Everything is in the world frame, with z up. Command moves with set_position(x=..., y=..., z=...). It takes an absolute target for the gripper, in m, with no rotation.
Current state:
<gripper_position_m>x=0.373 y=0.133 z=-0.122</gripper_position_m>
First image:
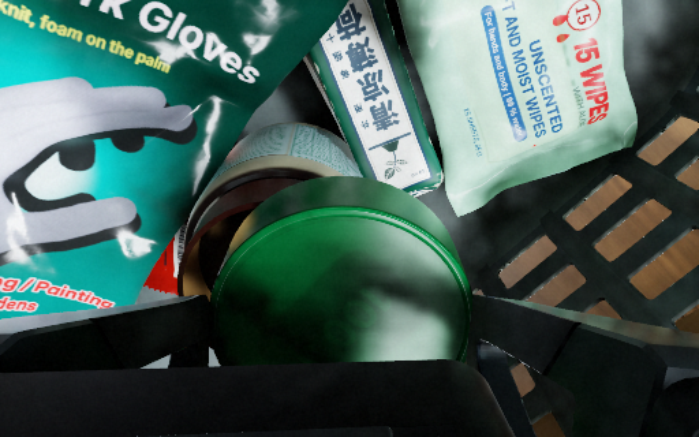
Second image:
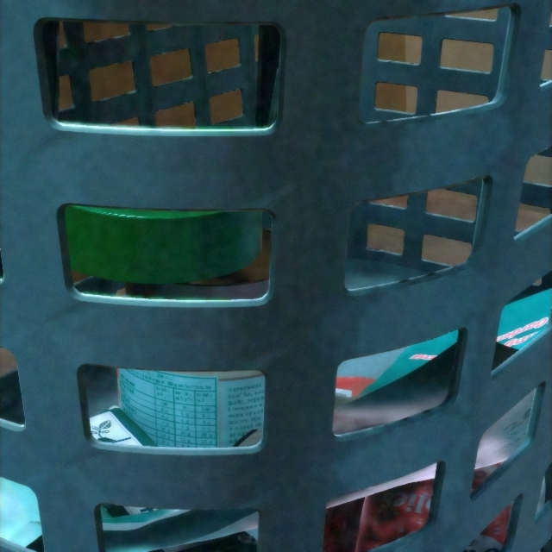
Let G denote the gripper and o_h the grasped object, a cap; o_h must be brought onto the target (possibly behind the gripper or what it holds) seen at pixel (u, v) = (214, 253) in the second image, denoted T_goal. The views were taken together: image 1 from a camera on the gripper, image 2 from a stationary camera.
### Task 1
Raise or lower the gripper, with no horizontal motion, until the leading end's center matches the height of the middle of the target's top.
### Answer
set_position(x=0.373, y=0.133, z=-0.127)
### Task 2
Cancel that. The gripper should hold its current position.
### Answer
set_position(x=0.373, y=0.133, z=-0.122)
